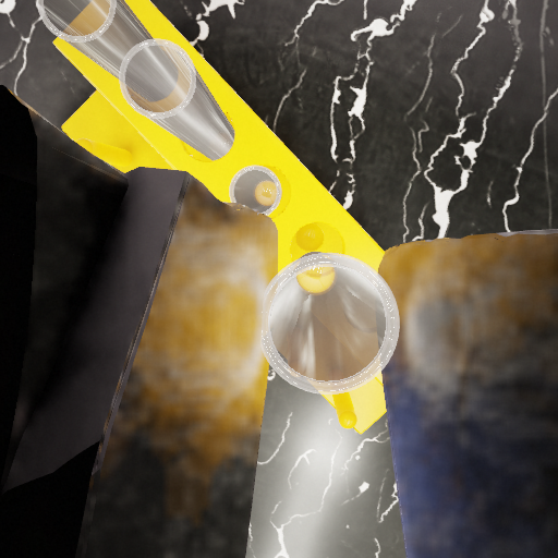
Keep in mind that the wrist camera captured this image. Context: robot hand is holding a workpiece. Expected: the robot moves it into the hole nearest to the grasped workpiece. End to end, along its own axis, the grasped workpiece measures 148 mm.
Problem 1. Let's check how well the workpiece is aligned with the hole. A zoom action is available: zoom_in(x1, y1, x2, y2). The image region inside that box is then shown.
zoom_in(280, 180, 410, 310)
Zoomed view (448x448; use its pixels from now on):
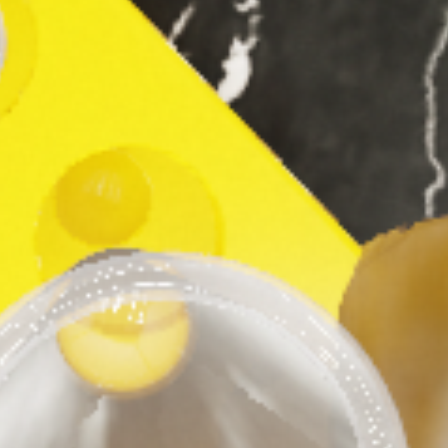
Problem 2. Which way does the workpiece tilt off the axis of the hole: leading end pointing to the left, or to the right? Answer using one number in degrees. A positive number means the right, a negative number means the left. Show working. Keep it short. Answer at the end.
Leading end at (121, 321)
50 mm back along its center line: (127, 345)
If it were straight, that would be at (153, 400)
The difference has a component of 25.9 px to the left
At about 12.85 px/mm, that's 25.9 / 12.85 = 2.0 mm
Its back end leans asin(2.0 / 50) = 2° that way, so its leading end points to the right
Final answer: 2
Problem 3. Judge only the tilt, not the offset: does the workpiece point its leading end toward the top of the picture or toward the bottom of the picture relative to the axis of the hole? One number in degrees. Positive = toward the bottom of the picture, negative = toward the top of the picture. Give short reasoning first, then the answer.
Leading end at (121, 321)
50 mm back along its center line: (127, 345)
If it were straight, that would be at (153, 400)
The difference has a component of 54.0 px toward the top of the picture
At about 12.7 px/mm, that's 54.0 / 12.7 = 4.3 mm
Its back end leans asin(4.3 / 50) = 5° that way, so its leading end points toward the bottom of the picture
Final answer: 5
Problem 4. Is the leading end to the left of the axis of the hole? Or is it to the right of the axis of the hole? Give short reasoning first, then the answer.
Leading end at (121, 321), hole at (129, 240)
Gap along the axis ≈ 34.5 mm
Pushed straight in, it lands at (107, 285)
Its miss has a component of 21.7 px to the left
Scale that way ≈ 8.52 px/mm
Offset = 21.7 / 8.52 = 2.5 mm
Final answer: Left
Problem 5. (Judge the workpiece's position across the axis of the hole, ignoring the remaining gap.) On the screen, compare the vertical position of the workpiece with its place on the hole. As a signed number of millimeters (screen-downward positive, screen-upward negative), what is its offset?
+5.3 mm
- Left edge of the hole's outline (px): (34, 240)
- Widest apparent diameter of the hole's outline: 189 px
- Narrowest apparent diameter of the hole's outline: 185 px
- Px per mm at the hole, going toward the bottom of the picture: 8.5
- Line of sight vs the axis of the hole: 6 degrees
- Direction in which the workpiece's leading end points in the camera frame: [0.05, -0.05, 1.00]
